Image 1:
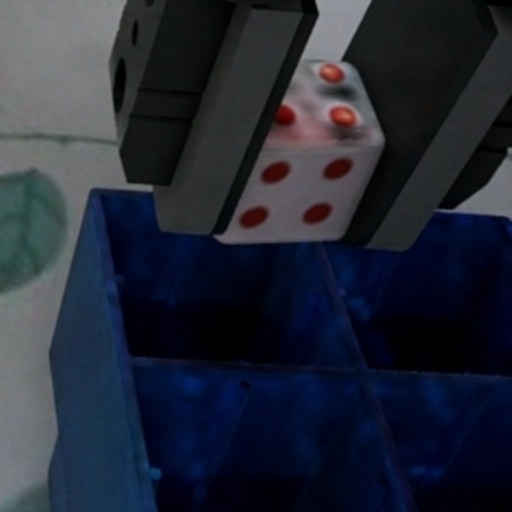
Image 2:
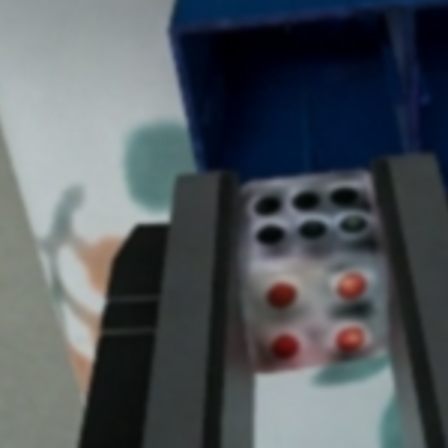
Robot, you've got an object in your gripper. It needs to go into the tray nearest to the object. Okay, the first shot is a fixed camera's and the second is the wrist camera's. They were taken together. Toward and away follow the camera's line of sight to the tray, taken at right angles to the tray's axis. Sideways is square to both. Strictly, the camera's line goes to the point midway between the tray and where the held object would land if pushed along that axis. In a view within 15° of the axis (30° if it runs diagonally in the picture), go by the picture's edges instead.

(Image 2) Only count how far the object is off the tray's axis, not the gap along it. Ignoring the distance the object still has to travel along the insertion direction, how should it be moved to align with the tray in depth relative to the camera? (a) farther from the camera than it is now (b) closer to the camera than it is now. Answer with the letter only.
b

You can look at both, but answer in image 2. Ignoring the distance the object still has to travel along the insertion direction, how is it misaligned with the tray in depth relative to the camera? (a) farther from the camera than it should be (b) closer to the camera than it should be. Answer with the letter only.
a
